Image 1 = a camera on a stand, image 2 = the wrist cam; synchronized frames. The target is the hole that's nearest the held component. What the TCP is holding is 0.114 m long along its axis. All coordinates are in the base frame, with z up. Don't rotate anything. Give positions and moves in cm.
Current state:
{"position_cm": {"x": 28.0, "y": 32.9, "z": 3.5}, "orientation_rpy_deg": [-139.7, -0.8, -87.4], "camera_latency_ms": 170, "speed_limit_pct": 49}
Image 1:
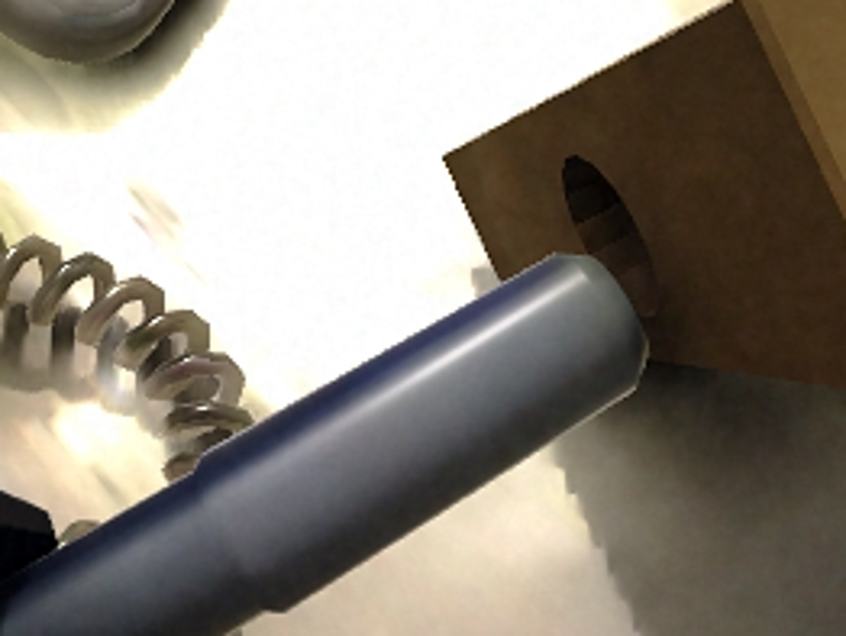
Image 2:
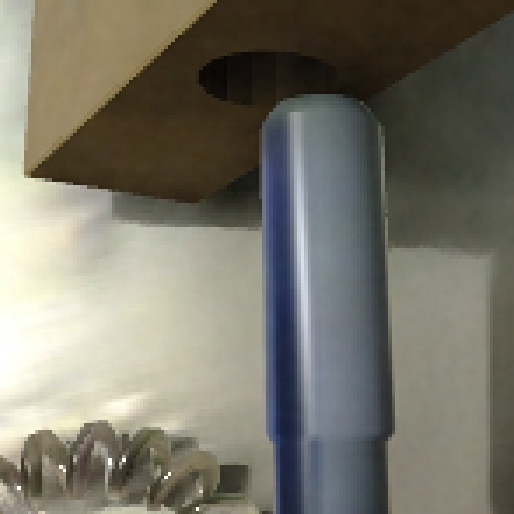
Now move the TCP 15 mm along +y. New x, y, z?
{"x": 28.0, "y": 34.4, "z": 3.5}
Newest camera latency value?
170 ms
